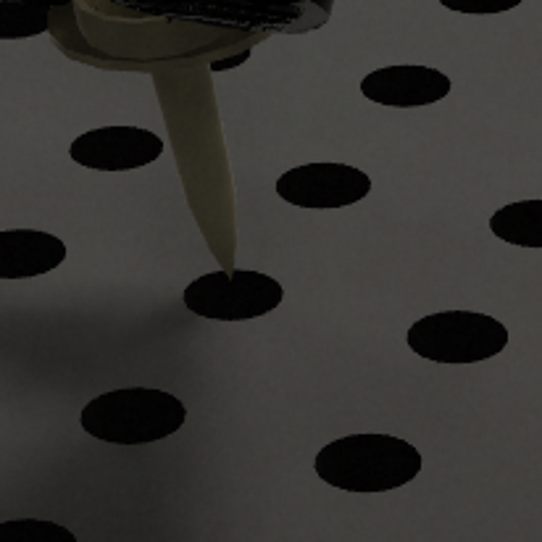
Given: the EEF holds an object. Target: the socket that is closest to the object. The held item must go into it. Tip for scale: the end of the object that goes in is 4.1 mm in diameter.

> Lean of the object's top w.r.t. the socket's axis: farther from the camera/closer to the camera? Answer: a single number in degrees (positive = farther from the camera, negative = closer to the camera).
-7

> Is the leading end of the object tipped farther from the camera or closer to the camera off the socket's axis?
farther

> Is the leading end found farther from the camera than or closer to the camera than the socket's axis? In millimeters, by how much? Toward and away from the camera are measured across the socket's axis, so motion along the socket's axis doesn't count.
0 mm

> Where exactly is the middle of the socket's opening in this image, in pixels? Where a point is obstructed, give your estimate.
(233, 294)

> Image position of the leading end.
(231, 281)

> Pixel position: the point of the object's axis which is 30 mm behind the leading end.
(172, 40)

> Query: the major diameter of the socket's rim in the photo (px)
99 px

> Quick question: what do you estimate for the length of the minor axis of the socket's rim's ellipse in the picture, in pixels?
51 px

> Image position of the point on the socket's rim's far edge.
(231, 269)

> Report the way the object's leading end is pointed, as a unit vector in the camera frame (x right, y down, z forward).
[0.15, 0.75, 0.64]

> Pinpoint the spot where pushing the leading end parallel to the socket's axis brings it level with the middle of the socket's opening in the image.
(232, 292)
